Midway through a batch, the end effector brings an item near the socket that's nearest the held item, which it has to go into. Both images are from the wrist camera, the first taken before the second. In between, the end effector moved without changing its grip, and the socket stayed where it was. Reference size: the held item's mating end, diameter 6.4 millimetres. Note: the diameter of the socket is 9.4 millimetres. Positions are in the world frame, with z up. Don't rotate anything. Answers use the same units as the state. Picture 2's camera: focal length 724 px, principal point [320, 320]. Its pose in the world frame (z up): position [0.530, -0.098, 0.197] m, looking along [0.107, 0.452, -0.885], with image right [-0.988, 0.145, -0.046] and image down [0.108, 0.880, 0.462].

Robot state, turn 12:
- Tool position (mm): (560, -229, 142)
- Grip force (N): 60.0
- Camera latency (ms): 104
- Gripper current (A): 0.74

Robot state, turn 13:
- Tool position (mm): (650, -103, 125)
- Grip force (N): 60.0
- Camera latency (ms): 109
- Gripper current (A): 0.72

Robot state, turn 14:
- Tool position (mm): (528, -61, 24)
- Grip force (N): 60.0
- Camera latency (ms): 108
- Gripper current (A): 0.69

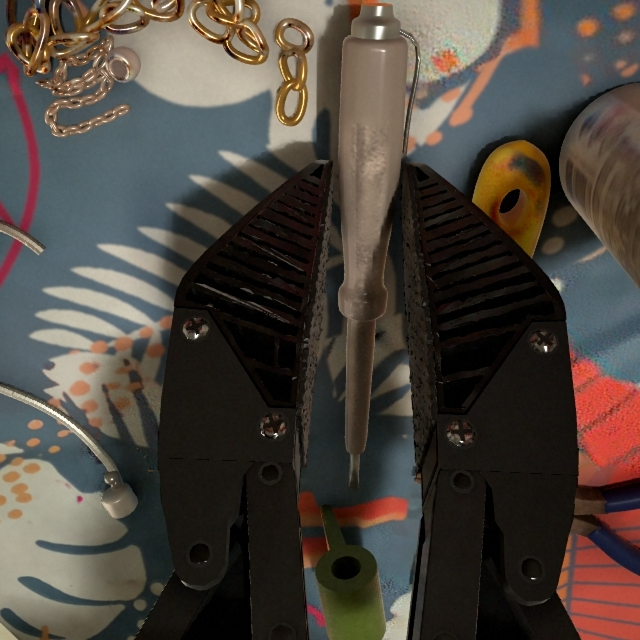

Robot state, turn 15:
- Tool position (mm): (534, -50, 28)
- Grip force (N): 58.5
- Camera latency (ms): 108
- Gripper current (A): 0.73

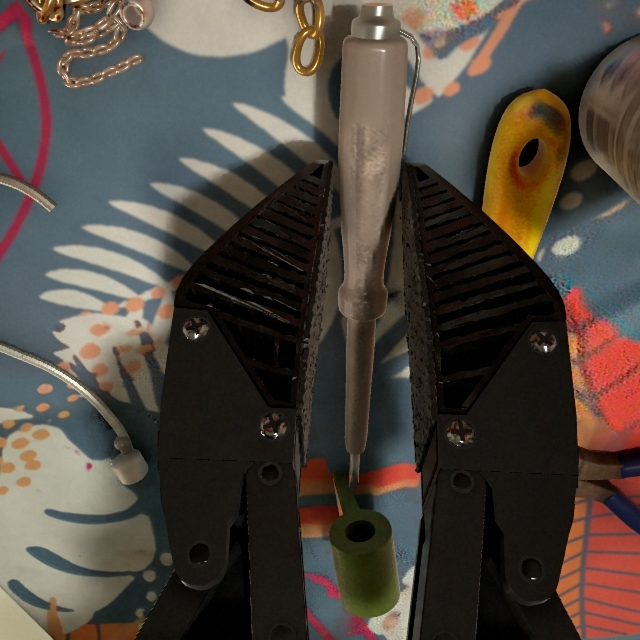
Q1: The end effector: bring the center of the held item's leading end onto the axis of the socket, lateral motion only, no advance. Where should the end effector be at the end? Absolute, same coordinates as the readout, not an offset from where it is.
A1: (534, -50, 30)
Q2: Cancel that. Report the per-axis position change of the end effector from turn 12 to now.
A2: (-26, 179, -114)
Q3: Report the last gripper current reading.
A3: 0.73 A
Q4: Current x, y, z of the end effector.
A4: (534, -50, 28)
